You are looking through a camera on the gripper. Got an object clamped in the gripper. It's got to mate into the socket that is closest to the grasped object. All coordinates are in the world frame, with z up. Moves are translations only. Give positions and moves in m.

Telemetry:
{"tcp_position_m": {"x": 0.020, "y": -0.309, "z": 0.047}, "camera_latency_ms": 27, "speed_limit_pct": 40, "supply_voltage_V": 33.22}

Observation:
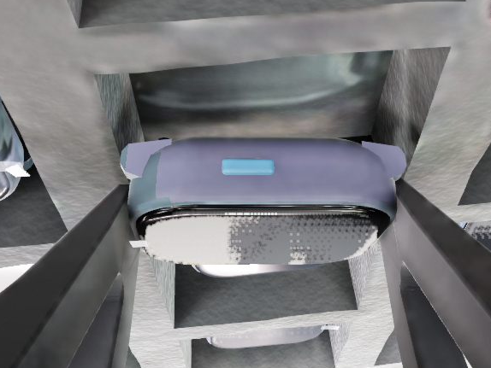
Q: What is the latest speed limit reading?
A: 40%
